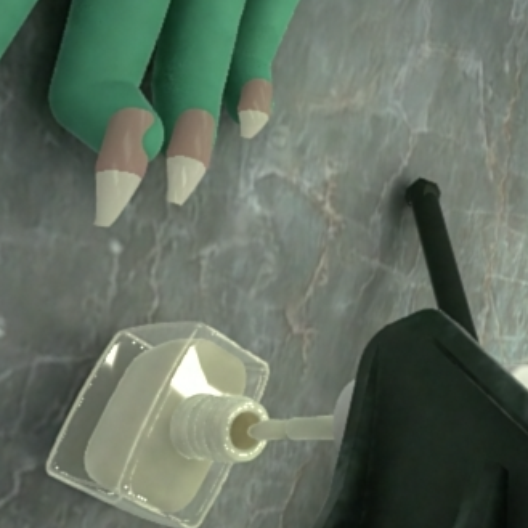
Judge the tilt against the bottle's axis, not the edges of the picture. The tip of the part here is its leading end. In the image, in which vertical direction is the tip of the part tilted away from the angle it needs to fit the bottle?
Down
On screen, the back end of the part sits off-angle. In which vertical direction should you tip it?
Down
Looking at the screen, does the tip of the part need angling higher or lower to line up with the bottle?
Higher
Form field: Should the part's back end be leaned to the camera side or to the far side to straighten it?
The back end should be leaned 3° to the camera side.
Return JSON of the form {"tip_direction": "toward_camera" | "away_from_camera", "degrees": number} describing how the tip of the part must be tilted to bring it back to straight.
{"tip_direction": "away_from_camera", "degrees": 3}
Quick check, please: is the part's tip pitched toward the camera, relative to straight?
Yes
